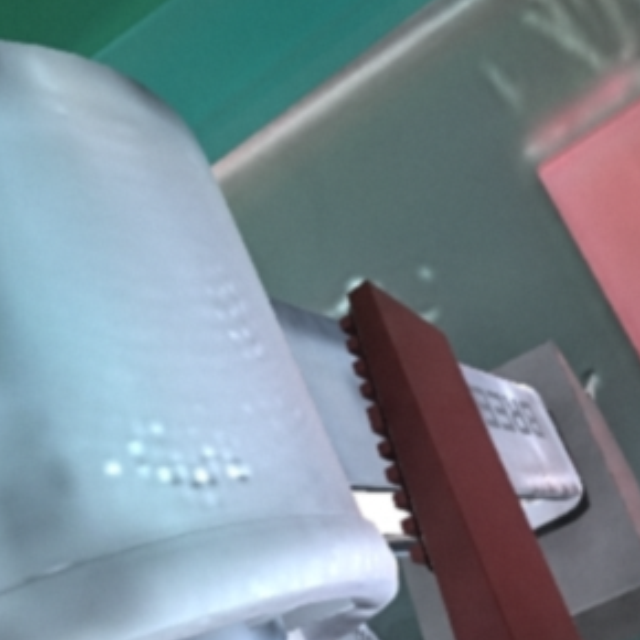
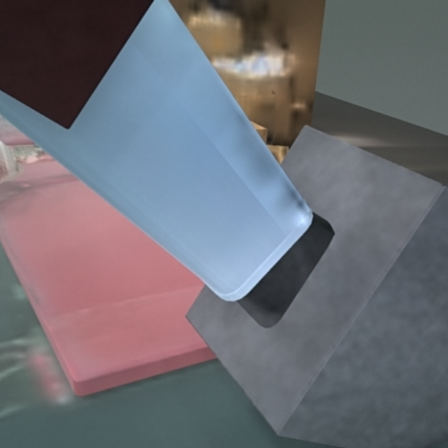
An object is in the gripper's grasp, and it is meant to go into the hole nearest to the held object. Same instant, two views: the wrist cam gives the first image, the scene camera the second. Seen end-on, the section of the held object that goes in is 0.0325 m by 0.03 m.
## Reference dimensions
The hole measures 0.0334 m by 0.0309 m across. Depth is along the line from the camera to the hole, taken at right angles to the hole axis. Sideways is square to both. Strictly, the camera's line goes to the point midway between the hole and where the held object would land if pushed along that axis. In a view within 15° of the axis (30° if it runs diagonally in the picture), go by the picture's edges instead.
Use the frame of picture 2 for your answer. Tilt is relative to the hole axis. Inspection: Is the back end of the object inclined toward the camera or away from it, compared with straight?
The back end is inclined 10.9° toward the camera.
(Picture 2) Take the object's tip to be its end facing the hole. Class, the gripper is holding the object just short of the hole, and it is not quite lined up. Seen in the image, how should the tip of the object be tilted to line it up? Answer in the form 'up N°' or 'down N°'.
up 12.9°
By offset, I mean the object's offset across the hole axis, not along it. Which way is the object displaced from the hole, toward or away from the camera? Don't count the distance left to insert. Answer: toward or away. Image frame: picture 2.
away
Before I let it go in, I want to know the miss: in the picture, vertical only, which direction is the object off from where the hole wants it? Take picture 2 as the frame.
Up
